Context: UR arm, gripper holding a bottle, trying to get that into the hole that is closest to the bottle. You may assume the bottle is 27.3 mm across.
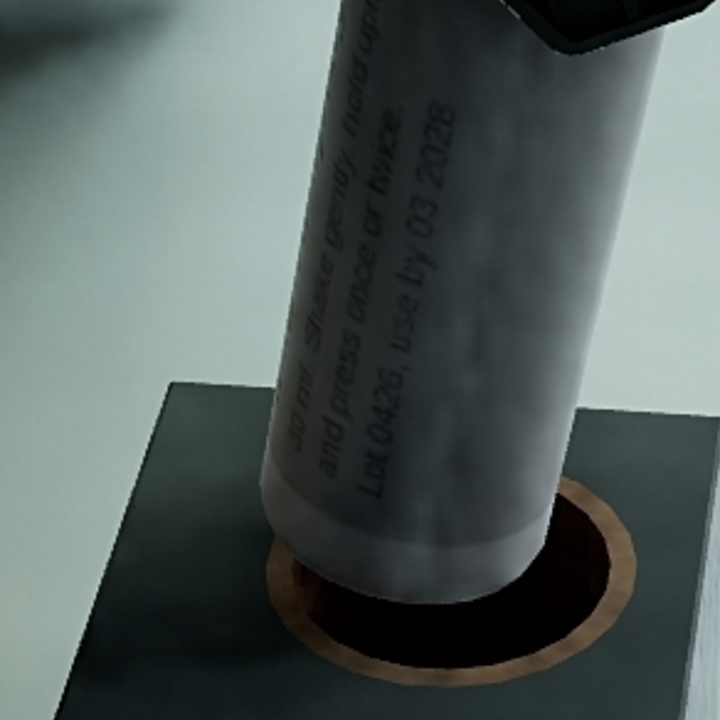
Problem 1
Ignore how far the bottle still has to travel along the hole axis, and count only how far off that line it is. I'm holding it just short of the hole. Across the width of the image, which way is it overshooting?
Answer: To the left.
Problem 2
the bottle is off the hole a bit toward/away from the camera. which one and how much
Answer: away, 4 mm
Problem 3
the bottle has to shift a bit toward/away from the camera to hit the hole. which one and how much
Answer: toward, 4 mm
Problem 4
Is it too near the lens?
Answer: No
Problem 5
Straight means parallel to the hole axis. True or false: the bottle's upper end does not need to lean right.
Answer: true
